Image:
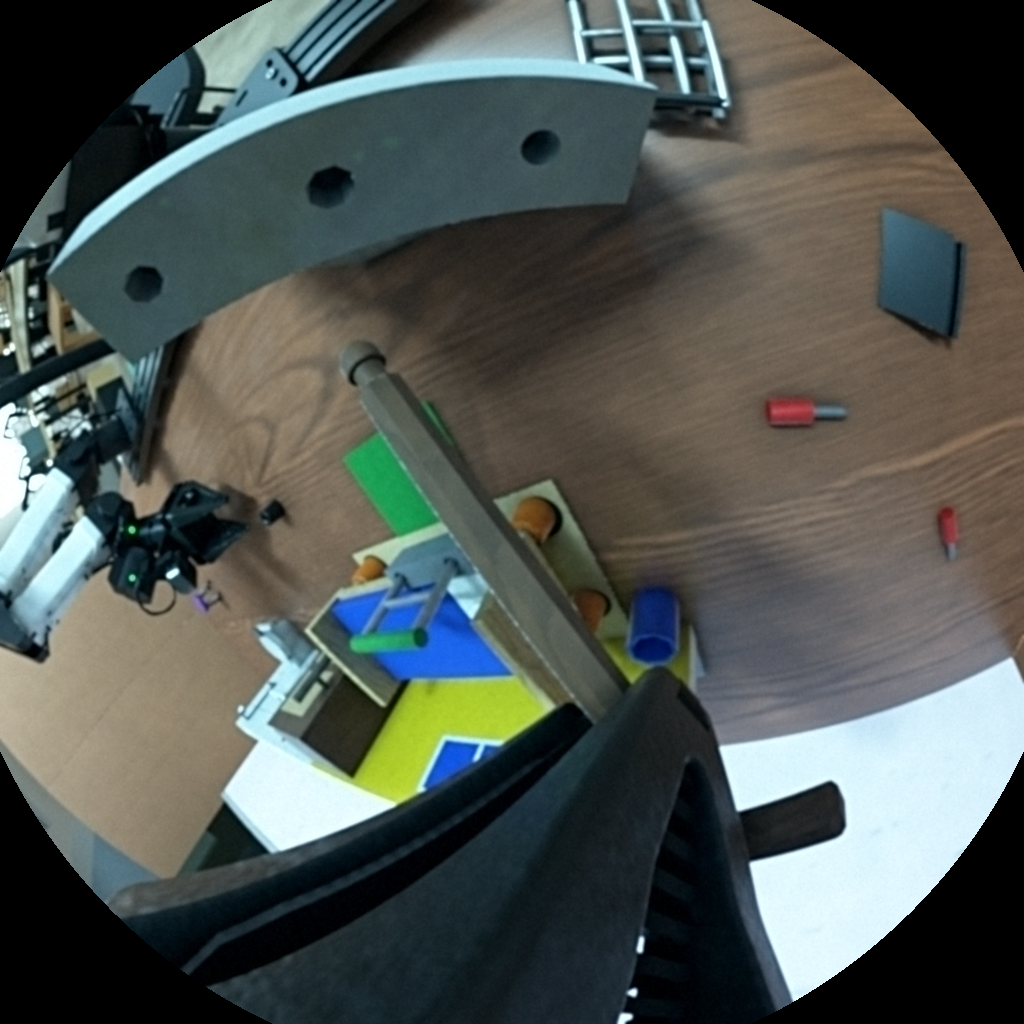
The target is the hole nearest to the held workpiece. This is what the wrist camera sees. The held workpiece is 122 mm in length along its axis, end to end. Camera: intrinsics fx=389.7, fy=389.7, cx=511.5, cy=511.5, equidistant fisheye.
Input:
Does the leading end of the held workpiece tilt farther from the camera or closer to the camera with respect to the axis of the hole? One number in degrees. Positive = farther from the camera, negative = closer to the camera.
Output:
-2

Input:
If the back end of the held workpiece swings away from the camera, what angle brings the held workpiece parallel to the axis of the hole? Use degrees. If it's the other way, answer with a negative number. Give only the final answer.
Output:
-2

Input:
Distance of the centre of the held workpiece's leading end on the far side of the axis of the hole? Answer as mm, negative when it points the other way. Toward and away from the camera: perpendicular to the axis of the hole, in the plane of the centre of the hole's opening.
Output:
6.6

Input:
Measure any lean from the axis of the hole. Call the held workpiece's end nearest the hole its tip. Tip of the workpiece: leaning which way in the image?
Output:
Left

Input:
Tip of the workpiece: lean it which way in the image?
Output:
Right
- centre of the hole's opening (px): (330, 187)
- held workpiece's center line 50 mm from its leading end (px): (515, 577)
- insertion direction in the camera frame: [-0.38, -0.89, 0.25]
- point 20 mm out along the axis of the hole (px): (335, 214)
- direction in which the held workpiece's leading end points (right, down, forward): [-0.60, -0.79, 0.14]
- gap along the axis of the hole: 66.2 mm
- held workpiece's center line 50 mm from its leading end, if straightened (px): (435, 619)
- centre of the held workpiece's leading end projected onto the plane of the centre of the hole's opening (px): (327, 207)
